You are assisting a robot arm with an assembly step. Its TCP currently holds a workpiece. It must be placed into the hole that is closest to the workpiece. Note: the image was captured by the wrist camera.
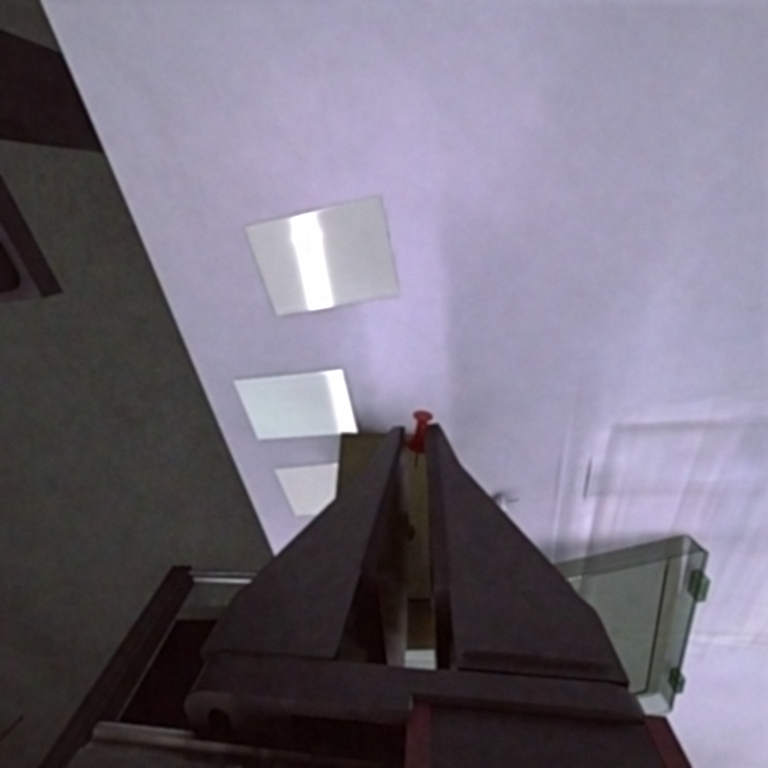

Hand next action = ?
Swing the workpiece's tail end 5° nearer to the camera, pivoting on its leading end. Move the workpiece 2.0 mm to the left and 1.6 mm nearer to the camera. Then slide it straight in.
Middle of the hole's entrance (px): (401, 530)
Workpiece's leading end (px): (415, 468)
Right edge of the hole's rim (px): (415, 533)
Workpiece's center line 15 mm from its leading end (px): (420, 432)
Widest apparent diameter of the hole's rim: 29 px
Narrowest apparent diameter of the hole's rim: 24 px
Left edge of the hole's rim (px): (387, 527)
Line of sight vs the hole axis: 40°
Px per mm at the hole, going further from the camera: 2.1
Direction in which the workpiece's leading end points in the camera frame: [-0.08, 0.91, 0.40]
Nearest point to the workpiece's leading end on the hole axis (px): (409, 470)
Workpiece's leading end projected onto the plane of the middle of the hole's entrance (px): (406, 528)
